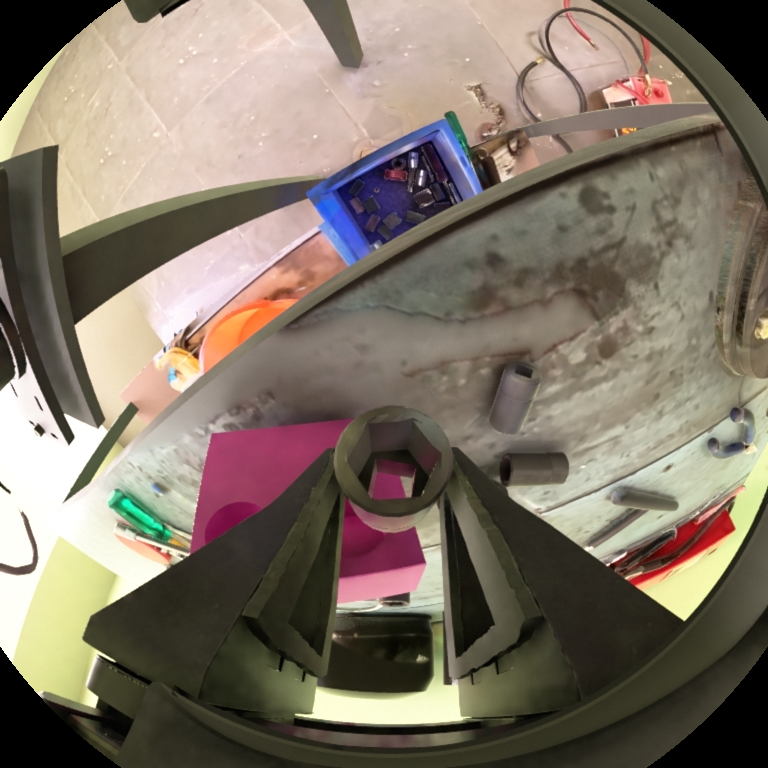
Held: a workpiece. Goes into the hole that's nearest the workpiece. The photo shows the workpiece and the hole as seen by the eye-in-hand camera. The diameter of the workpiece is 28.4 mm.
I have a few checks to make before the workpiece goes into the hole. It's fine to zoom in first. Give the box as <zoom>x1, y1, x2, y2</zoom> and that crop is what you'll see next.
<zoom>280, 340, 540, 600</zoom>
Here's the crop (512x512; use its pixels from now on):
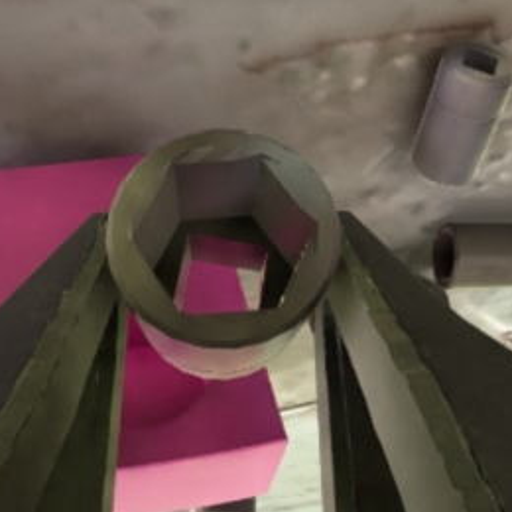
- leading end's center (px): x=219, y=300
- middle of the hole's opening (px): x=136, y=359
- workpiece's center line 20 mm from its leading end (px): x=221, y=270
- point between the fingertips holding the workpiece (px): x=222, y=244
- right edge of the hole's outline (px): x=211, y=357
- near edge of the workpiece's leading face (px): x=225, y=379
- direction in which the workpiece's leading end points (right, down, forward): [0.01, 0.53, 0.85]
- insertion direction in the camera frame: [-0.02, 0.79, 0.61]
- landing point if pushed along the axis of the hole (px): x=215, y=364
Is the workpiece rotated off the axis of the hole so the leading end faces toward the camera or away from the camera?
away
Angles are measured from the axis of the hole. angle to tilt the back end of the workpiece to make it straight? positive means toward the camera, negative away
-20°
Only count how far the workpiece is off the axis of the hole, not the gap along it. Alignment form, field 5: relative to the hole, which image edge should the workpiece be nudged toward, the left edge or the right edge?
Left edge
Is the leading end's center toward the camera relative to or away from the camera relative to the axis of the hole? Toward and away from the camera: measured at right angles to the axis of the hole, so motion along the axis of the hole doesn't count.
toward
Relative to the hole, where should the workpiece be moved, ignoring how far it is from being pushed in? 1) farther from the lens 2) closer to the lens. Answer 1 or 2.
1
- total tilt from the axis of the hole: 20°
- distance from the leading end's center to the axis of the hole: 16.4 mm
